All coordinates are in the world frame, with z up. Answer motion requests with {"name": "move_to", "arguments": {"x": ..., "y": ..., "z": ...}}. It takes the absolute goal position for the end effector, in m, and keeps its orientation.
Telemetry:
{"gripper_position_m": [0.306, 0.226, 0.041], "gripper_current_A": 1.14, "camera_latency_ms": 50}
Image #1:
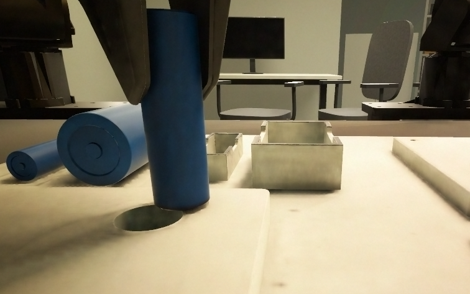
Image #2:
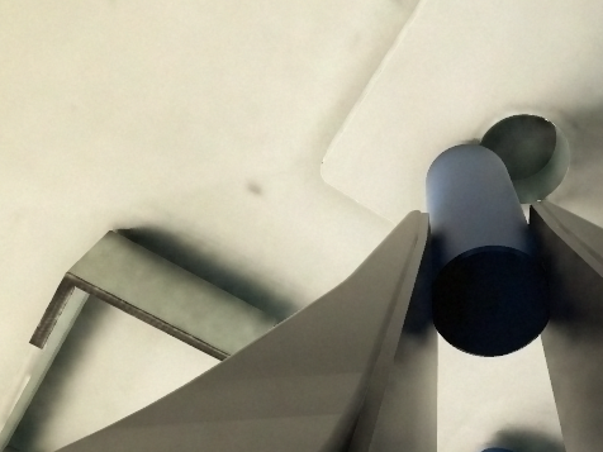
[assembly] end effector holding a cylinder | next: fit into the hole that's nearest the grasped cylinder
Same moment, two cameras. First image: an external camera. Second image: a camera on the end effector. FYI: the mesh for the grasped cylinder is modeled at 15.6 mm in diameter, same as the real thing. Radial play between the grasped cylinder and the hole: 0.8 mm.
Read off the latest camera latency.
50 ms
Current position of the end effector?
[0.306, 0.226, 0.041]
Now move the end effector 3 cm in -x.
{"name": "move_to", "arguments": {"x": 0.276, "y": 0.226, "z": 0.041}}
